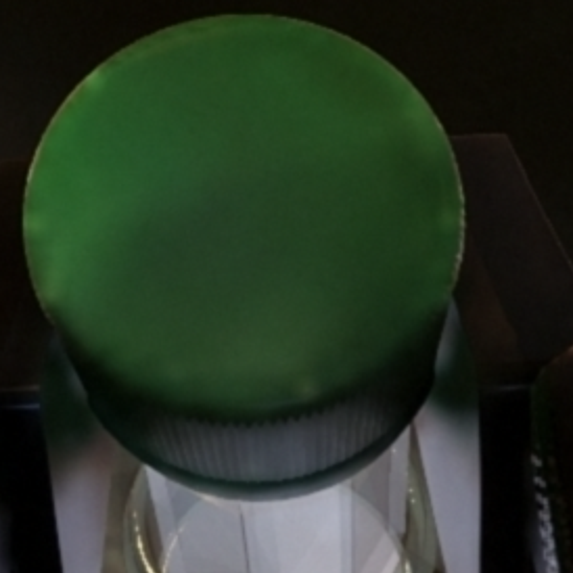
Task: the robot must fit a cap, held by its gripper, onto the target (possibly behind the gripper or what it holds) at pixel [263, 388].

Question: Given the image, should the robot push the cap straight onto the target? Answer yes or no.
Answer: No. Tilt the cap's upper end 17.3 deg further from the camera, pivoting on its leading end. Move the cap 1.7 mm nearer to the camera. Then slide it straight on.
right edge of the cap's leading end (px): x=436, y=309
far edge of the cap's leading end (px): x=242, y=161
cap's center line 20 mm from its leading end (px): x=242, y=217
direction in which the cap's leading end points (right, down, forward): [0.10, 0.40, 0.91]
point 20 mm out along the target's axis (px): x=249, y=212
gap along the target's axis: 5.6 mm
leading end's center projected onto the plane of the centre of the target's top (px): x=260, y=368
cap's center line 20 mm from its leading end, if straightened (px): x=239, y=130
